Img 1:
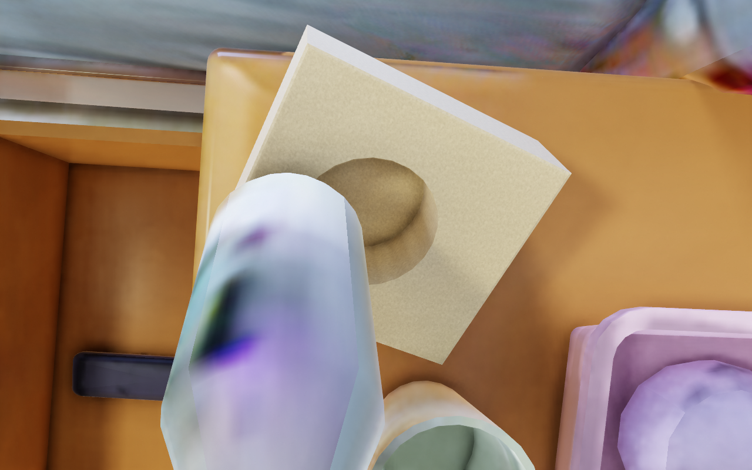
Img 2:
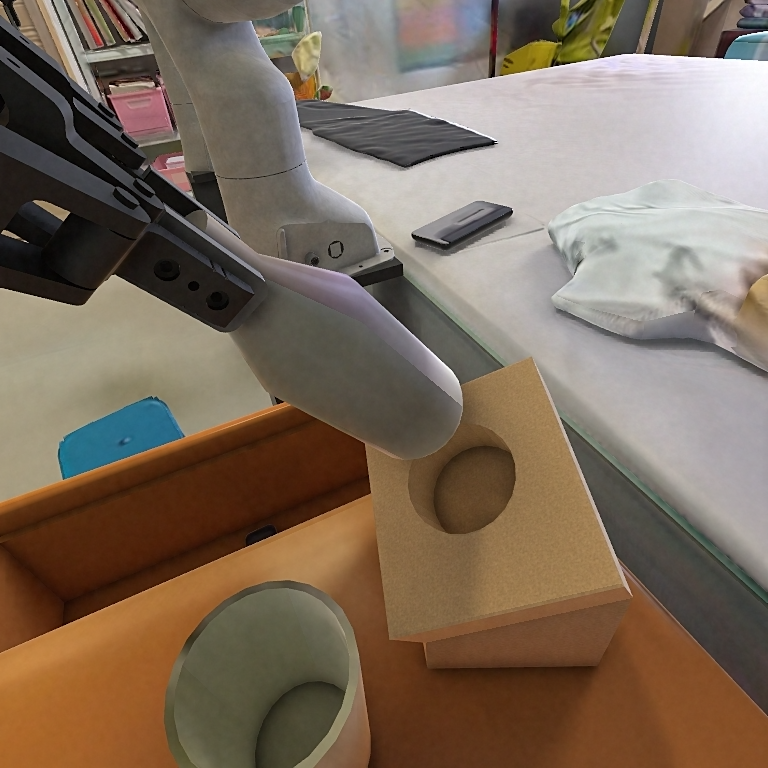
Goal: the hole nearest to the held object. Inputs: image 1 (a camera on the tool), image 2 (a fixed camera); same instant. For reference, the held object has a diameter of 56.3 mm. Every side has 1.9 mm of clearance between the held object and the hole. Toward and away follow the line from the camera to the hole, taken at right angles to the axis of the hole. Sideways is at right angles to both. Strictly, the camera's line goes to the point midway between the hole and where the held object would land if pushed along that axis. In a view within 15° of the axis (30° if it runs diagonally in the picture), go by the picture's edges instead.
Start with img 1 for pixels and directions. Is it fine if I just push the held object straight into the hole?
No. Swing the held object's rear end 5° to the near side, pivoting on its leading end. Move the held object 32.2 mm right and 9.8 mm to the far side. Then push it straight in.
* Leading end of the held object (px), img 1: (287, 231)
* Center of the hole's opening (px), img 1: (367, 224)
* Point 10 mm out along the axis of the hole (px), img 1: (369, 235)
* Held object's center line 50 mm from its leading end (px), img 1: (282, 316)
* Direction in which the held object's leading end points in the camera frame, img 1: [-0.09, -0.54, 0.84]
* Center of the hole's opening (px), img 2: (458, 475)
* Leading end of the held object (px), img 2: (420, 413)
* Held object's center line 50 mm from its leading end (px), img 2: (367, 375)
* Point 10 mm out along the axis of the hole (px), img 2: (451, 470)
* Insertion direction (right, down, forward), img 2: [0.48, 0.45, 0.75]
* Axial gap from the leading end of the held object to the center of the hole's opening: 20.0 mm
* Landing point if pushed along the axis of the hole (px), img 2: (434, 427)
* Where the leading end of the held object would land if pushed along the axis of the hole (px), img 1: (289, 209)
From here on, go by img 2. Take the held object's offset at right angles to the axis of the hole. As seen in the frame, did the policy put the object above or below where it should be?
Above
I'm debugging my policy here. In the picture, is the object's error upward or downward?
Upward
